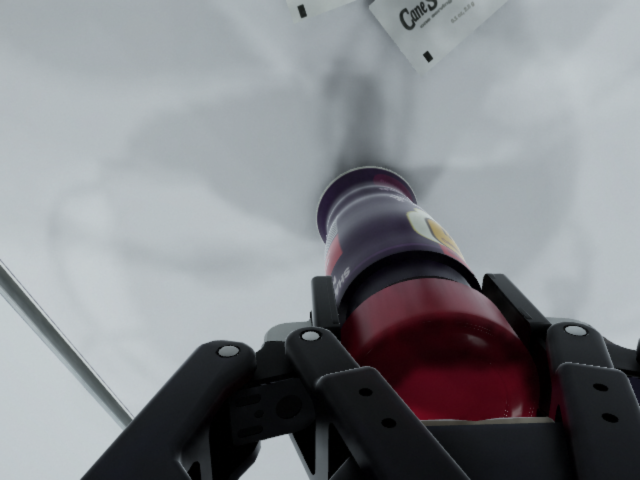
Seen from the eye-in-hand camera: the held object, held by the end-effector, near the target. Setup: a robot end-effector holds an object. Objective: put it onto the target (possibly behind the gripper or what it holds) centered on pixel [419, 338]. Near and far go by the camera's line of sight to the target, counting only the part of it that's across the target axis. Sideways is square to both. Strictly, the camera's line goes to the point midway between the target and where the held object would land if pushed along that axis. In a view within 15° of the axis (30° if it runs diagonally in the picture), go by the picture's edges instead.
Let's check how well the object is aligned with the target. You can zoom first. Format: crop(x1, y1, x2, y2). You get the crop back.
crop(250, 170, 560, 480)
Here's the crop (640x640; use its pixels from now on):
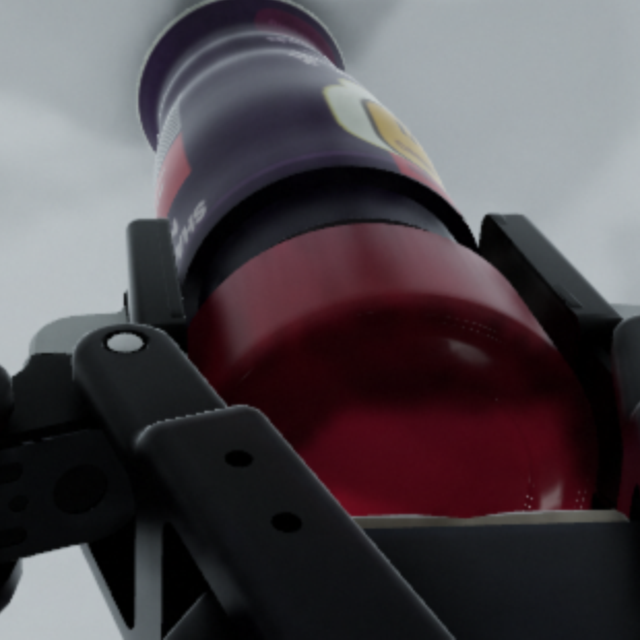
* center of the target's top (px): x=350, y=348
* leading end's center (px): x=355, y=394
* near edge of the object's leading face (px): x=289, y=237
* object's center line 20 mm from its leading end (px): x=391, y=485
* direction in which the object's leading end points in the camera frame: [-0.03, -0.32, 0.95]
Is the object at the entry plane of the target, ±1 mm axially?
no
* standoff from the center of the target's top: 10.9 mm
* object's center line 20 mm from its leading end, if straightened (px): x=396, y=494
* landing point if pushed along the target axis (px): x=337, y=349
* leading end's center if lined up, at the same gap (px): x=369, y=393
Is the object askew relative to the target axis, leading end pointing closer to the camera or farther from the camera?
farther
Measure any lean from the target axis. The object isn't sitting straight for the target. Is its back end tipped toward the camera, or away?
Toward
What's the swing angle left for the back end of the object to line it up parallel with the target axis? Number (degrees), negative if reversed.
-1
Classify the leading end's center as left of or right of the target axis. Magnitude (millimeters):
left, 1.8 mm
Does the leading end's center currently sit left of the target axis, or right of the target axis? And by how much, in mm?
left, 1.8 mm
